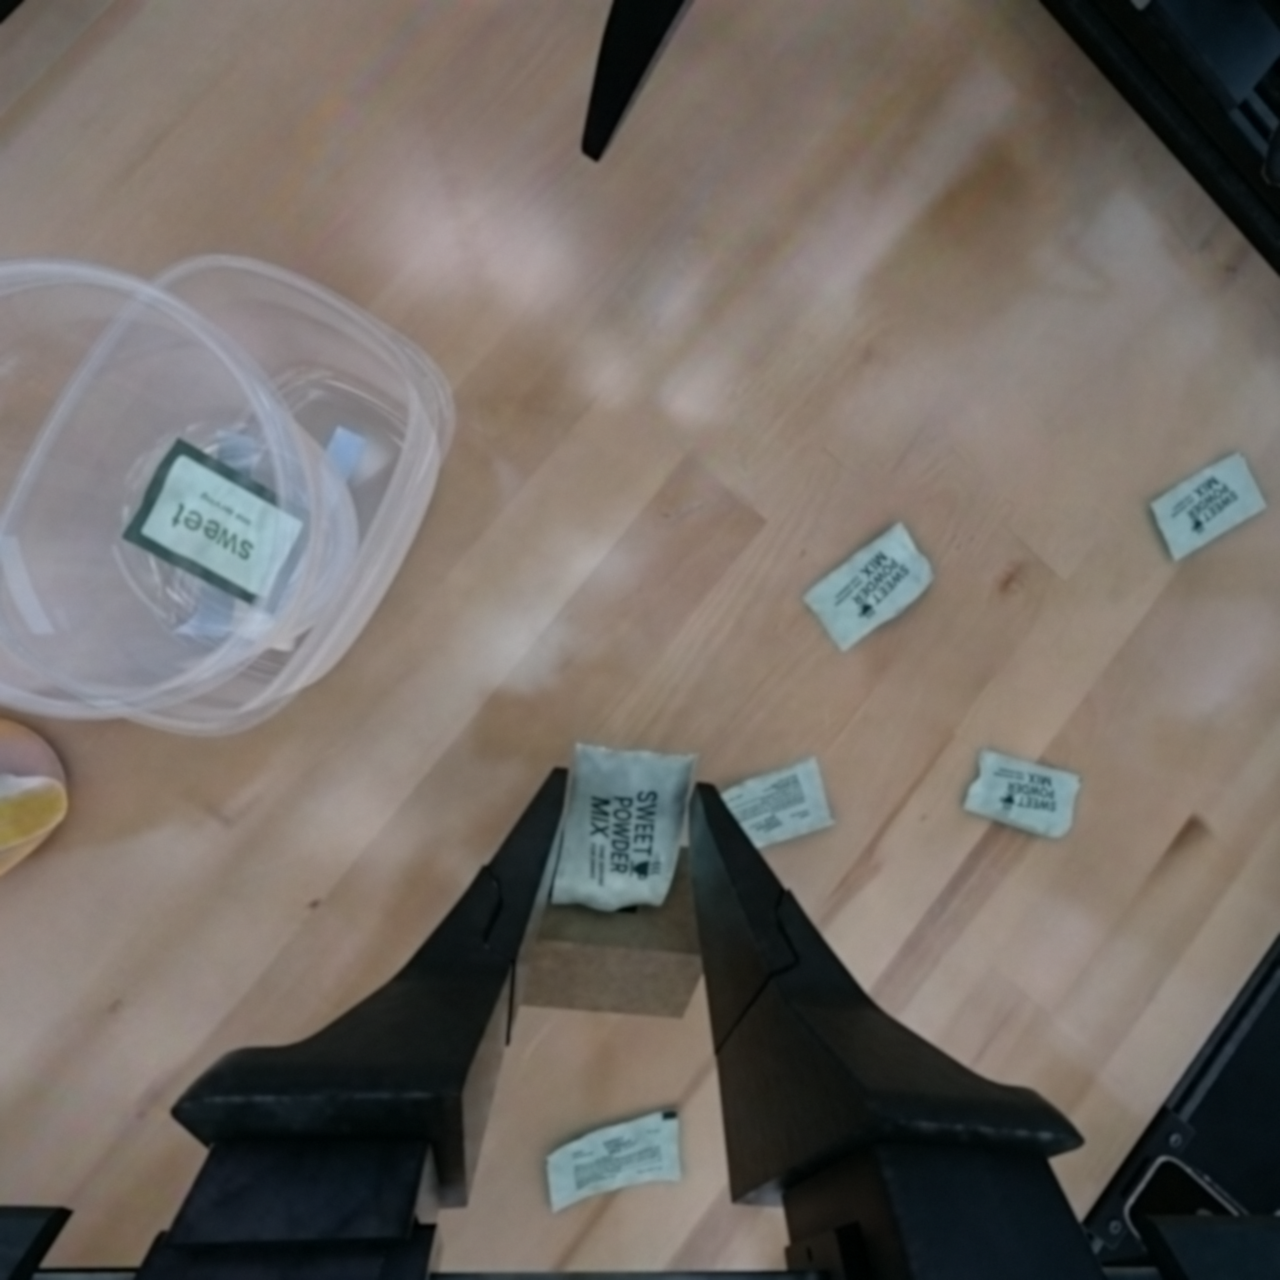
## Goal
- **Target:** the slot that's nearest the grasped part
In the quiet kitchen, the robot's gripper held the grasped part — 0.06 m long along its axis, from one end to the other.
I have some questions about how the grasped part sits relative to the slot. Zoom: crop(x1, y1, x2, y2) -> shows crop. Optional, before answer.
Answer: crop(430, 710, 690, 970)
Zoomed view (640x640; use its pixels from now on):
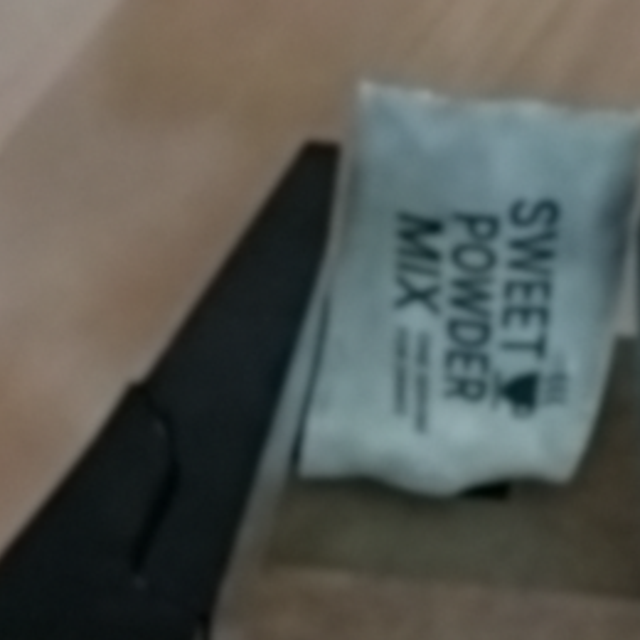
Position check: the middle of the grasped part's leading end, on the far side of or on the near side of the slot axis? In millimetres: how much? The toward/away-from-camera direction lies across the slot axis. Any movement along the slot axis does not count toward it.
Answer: Near side, 2 mm
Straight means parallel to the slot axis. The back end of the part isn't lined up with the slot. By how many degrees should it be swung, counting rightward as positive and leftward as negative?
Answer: +2°
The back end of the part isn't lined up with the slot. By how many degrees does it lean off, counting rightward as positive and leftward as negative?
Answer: -2°
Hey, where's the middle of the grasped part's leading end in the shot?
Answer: (434, 482)
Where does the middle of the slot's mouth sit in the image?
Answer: (388, 462)
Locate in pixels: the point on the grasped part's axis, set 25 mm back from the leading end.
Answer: (465, 339)
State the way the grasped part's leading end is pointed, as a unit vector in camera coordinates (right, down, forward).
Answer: [-0.17, 0.89, 0.41]
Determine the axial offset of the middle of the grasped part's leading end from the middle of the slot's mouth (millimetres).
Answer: 1 mm
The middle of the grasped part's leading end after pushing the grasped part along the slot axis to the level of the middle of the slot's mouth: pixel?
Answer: (432, 490)
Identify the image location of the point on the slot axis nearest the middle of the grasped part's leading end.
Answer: (389, 455)
